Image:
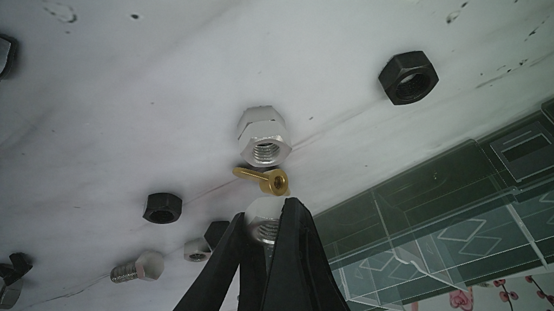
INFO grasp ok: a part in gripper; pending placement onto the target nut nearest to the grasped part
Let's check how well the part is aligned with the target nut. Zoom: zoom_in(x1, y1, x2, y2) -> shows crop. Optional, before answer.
zoom_in(200, 100, 360, 260)
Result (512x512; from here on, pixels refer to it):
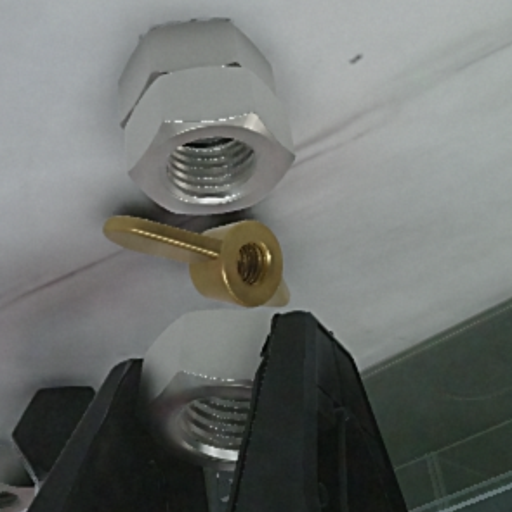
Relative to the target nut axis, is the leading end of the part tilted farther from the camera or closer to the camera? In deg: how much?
7 deg farther
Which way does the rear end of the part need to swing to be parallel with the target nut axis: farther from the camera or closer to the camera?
Farther
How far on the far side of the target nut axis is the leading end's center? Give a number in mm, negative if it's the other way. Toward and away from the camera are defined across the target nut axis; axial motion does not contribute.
6
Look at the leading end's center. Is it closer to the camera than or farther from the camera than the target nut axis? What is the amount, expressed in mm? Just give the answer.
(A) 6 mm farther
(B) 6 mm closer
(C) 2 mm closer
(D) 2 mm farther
A
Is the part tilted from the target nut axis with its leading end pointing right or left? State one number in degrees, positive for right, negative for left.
10
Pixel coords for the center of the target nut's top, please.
(214, 172)
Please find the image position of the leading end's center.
(236, 356)
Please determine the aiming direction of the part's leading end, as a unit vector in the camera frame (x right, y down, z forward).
[0.06, -0.71, 0.70]
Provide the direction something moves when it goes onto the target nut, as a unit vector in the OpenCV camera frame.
[-0.13, -0.78, 0.62]
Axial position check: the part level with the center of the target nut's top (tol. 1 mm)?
No
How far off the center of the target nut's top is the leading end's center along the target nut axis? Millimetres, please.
29 mm
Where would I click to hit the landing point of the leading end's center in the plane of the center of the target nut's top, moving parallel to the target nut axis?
(214, 196)
